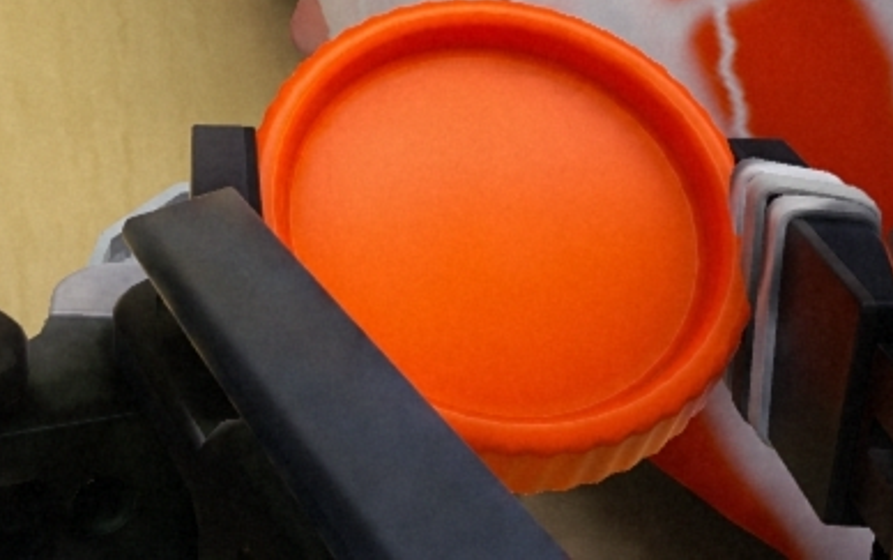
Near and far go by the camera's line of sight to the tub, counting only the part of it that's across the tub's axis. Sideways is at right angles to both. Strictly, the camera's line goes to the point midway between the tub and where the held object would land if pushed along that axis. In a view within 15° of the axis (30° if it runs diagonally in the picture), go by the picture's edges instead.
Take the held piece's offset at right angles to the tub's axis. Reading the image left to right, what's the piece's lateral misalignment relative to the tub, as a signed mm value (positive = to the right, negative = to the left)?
+18.6 mm
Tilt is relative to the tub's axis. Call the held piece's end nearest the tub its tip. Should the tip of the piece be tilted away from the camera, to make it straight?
No
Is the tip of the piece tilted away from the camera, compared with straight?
Yes
